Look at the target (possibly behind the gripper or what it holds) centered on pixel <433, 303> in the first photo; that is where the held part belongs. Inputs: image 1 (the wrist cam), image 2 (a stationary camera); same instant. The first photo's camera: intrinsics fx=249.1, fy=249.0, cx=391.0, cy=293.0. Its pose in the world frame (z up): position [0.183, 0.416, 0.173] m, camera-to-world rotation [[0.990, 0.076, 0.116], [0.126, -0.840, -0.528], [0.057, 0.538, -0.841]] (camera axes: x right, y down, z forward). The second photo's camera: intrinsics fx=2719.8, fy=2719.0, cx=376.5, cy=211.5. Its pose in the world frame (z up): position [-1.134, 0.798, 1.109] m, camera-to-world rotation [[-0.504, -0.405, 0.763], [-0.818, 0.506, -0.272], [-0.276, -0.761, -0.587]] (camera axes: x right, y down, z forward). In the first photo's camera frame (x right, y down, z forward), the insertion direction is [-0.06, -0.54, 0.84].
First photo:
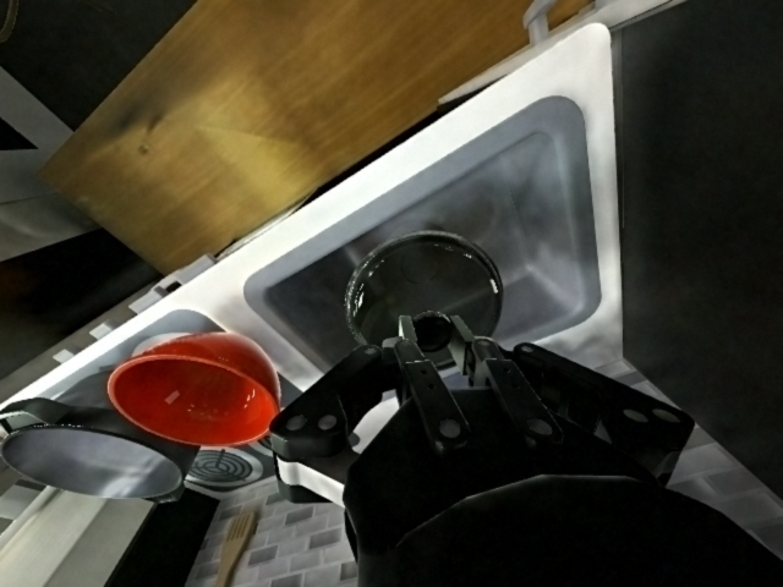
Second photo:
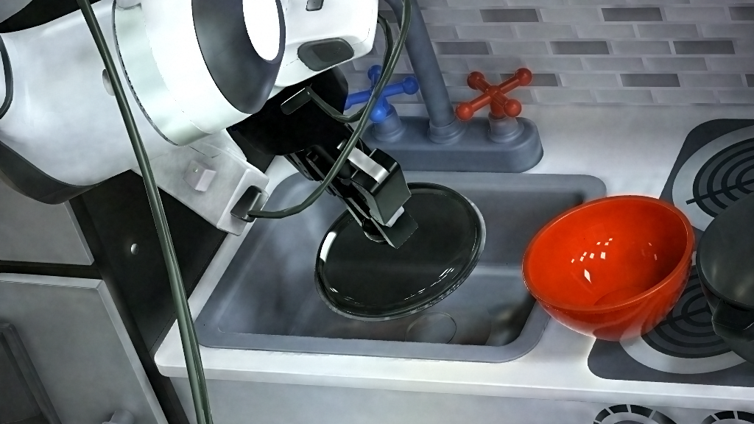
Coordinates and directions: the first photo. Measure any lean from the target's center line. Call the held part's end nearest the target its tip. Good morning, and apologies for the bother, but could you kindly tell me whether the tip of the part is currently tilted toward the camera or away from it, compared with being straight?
Away
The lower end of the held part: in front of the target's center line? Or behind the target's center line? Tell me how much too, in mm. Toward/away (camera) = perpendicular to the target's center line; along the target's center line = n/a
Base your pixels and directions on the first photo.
In front, 7 mm
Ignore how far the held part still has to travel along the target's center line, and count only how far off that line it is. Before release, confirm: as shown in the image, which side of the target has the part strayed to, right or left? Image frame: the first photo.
Left
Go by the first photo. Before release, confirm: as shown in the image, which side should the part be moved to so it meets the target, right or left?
Right
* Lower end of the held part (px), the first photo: [423, 308]
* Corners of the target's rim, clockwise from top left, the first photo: [259, 293], [556, 121], [585, 311], [368, 398]
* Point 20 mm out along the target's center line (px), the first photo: [438, 318]
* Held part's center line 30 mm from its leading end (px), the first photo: [429, 330]
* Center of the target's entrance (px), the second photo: [399, 259]
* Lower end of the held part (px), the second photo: [400, 255]
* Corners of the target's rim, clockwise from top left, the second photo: [297, 180], [590, 187], [514, 347], [208, 331]
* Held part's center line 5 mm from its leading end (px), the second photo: [397, 249]
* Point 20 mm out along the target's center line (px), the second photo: [391, 236]
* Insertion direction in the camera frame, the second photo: [0.28, 0.76, 0.59]
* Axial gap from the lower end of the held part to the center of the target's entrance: 11 mm
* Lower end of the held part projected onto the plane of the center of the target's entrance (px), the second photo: [404, 267]
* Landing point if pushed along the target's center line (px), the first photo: [421, 299]
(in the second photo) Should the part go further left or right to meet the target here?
left
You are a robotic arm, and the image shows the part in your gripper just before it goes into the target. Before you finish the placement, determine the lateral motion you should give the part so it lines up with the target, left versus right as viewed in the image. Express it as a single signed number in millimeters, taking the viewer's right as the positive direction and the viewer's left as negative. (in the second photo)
-2 mm
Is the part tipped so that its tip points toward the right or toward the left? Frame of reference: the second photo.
Its tip points toward the right.
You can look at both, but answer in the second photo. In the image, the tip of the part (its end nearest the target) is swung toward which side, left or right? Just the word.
right
